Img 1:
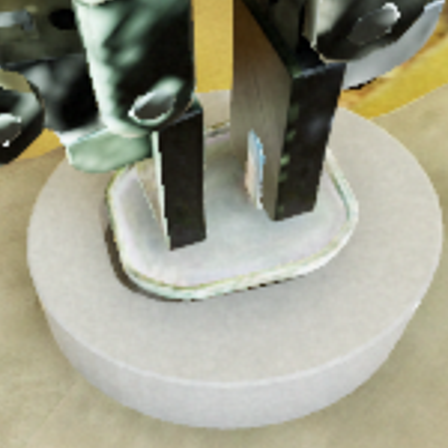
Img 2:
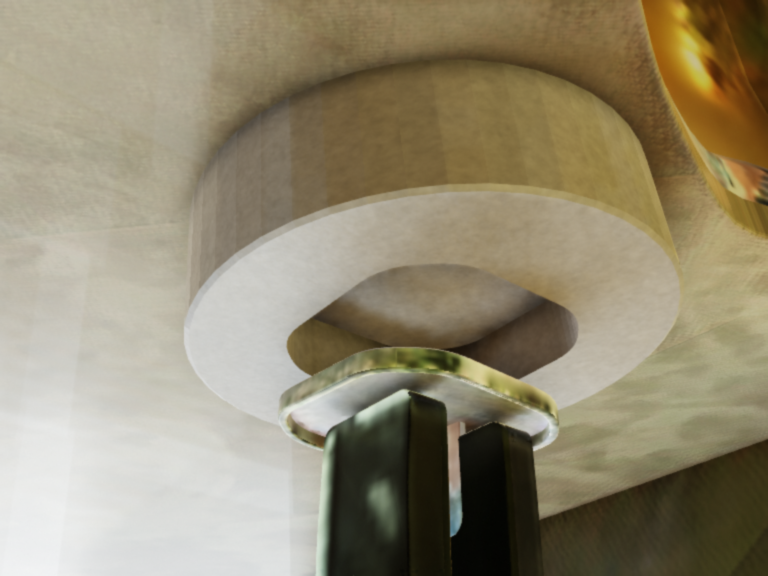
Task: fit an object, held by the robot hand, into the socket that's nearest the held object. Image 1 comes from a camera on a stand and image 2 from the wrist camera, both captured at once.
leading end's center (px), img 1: (219, 209)
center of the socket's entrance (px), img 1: (208, 217)
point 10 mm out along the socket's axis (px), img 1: (209, 187)
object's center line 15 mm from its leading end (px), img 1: (219, 163)
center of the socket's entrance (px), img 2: (434, 344)
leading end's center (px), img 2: (419, 408)
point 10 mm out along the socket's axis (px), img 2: (442, 401)
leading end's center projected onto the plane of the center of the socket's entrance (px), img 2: (413, 358)
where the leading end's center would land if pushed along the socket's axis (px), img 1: (217, 236)
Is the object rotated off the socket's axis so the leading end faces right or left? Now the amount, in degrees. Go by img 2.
right, 5.6 deg
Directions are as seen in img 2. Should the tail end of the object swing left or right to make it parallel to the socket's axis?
right
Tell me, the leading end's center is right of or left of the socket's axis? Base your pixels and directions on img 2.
left
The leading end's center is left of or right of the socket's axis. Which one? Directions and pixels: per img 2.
left
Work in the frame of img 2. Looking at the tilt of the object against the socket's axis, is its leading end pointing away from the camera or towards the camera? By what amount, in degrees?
towards, 1.0 deg
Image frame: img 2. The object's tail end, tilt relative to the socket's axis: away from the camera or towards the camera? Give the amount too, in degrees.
away, 1.0 deg
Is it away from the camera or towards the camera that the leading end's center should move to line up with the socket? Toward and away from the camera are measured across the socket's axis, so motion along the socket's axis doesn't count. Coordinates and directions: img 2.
towards
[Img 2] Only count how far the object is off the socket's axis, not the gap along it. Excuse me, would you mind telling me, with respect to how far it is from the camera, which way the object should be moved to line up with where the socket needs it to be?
Nearer the camera
